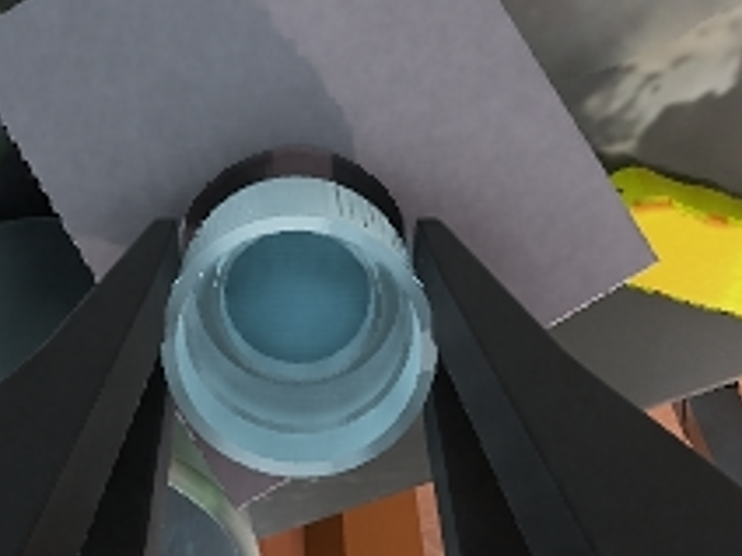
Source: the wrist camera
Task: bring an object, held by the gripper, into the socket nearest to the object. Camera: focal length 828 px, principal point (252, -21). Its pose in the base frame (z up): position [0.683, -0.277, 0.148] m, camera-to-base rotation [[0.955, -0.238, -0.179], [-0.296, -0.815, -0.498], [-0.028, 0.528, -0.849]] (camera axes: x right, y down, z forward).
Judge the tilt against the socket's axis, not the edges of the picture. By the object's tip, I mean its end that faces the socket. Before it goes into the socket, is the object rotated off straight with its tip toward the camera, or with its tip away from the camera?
It's rotated with its tip toward the camera.
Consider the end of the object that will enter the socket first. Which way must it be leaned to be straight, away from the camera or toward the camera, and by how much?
Away from the camera, 6°
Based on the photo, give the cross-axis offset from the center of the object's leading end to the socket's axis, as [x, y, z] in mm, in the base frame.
[-0.2, 0.2, -0.1]
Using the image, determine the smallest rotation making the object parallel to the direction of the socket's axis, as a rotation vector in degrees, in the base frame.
[-5, 2, 0]
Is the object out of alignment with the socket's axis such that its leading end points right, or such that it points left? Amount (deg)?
Right, 1 deg
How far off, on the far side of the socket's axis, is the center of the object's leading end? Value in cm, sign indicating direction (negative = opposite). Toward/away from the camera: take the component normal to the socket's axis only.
0.02
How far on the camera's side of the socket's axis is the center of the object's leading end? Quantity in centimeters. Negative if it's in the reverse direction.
-0.02
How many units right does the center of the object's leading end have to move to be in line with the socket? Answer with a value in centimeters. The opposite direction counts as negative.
-0.03
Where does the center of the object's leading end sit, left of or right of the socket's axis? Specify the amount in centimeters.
Right, 0.03 cm
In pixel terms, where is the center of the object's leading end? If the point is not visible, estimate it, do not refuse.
(296, 283)
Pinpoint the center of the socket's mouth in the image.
(294, 267)
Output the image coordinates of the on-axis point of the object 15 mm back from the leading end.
(297, 343)
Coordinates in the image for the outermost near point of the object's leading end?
(292, 174)
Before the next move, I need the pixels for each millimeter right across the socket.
7.2
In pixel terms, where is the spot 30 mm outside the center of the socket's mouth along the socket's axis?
(297, 368)
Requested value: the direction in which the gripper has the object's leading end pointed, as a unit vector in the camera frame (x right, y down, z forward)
[0.05, -0.10, 0.99]
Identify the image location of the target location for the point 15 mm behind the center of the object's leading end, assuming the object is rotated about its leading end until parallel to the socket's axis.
(298, 331)
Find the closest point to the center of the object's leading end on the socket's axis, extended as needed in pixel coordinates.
(294, 282)
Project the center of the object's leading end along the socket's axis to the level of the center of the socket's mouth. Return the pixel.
(296, 269)
